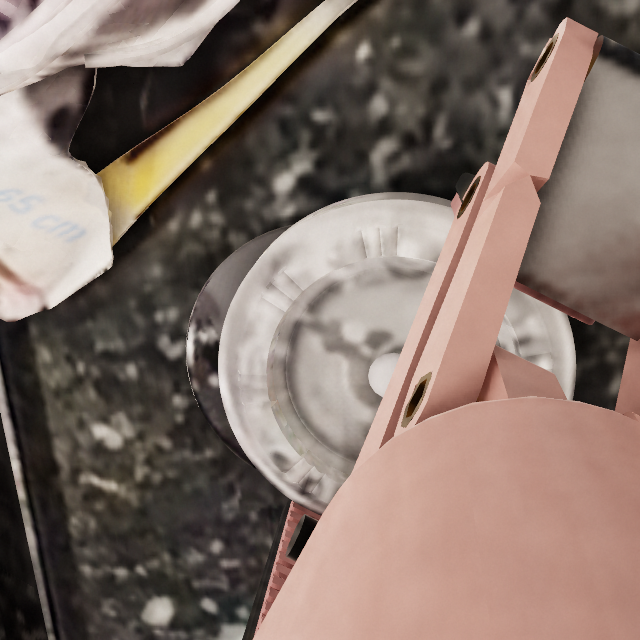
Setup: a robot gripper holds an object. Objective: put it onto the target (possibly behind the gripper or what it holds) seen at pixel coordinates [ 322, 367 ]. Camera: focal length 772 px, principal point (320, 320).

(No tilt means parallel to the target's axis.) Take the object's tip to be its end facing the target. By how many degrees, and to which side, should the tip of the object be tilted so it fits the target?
2.8° to the right

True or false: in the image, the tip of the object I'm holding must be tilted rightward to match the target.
True

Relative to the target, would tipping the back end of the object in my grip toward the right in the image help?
No

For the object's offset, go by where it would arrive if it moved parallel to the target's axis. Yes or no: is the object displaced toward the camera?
Yes

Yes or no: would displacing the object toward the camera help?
No

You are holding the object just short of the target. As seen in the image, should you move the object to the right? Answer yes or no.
No
